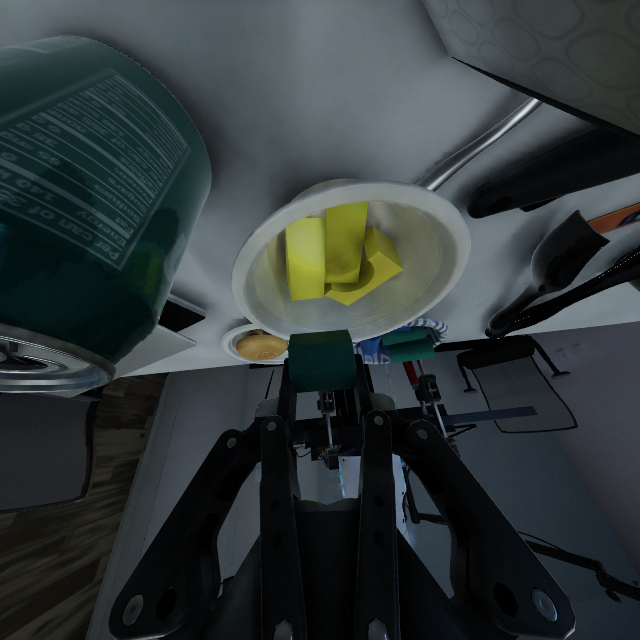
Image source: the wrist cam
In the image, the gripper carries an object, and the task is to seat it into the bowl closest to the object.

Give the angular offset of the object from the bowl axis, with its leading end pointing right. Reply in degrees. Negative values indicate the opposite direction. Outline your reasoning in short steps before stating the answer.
Leading end at (319, 334)
30 mm back along its center line: (323, 377)
If it were straight, that would be at (323, 376)
The difference has a component of 1.2 px left
At about 1.51 px/mm, that's 1.2 / 1.51 = 0.8 mm
Its tail end leans asin(0.8 / 30) = 2° that way, so its leading end points right
Answer: 2

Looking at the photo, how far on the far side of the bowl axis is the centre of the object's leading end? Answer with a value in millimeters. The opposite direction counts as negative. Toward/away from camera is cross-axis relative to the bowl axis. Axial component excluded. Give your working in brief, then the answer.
Leading end at (319, 334), bowl at (347, 300)
Gap along the axis ≈ 20.2 mm
Pushed straight in, it lands at (317, 311)
Its miss has a component of 6.6 px away from the camera
Scale that way ≈ 0.74 px/mm
Offset = 6.6 / 0.74 = 8.9 mm
Answer: 8.9

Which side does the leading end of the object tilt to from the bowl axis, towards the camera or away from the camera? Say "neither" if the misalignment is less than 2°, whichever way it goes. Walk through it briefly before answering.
If it were straight, the object would be seen about 64° from end-on
It's seen about 74° from end-on
Its tail end leans 74 - 64 = 10° away from the camera, so its leading end points towards the camera
Answer: towards
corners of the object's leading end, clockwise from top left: (289, 333), (348, 328), (345, 335), (293, 340)
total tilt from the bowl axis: 10°
